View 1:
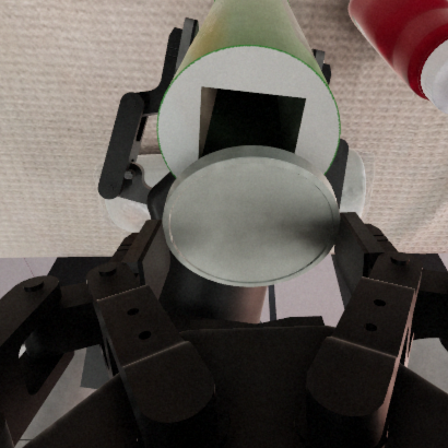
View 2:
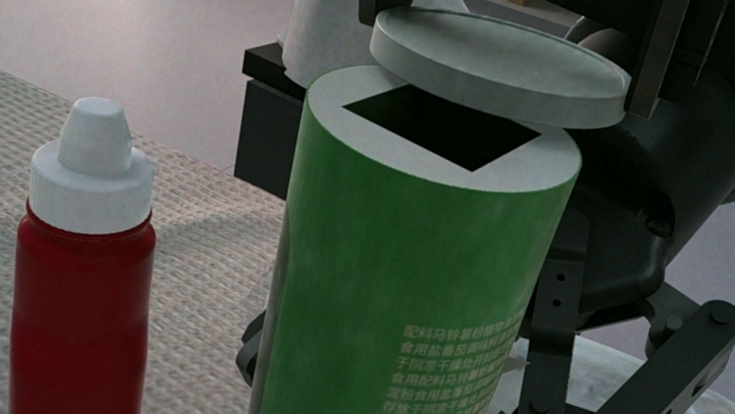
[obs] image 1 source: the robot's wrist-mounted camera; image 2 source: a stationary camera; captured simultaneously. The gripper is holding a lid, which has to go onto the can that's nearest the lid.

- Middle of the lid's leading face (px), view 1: (250, 218)
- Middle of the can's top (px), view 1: (248, 140)
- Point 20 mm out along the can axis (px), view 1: (248, 169)
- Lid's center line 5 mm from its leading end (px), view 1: (251, 226)
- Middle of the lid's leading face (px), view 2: (496, 76)
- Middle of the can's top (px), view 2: (445, 119)
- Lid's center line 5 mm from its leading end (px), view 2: (501, 58)
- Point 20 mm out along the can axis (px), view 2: (467, 37)
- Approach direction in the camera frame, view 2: [-0.20, 0.85, 0.48]
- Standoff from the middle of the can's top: 3 mm
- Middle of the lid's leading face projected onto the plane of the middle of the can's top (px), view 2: (493, 86)
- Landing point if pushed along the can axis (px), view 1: (250, 213)
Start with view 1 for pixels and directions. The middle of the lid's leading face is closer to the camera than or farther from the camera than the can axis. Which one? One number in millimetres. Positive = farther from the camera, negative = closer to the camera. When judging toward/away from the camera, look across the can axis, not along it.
34
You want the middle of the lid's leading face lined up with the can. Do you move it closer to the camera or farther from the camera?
Closer
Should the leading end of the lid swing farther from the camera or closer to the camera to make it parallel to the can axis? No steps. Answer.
Farther
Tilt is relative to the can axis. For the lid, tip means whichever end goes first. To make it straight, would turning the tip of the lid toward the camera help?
No
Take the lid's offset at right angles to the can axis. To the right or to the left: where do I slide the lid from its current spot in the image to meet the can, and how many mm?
To the left, 1 mm
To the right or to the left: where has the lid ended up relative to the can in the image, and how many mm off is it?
To the right, 1 mm
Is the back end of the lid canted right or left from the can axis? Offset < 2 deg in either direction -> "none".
none
